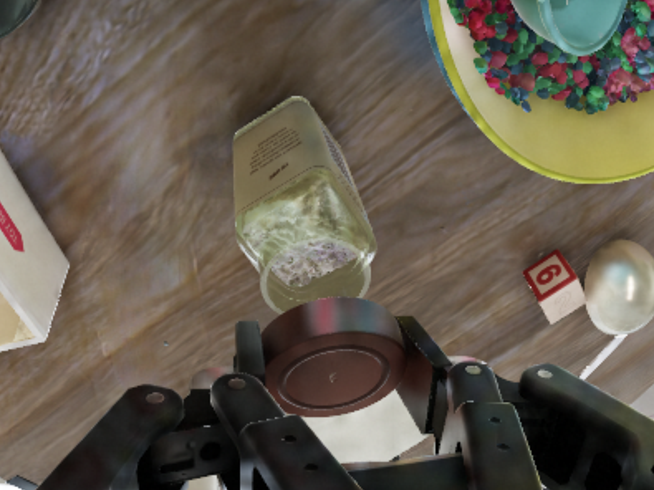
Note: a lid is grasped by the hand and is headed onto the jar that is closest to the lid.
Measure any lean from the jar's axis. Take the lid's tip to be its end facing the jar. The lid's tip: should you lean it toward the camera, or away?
away
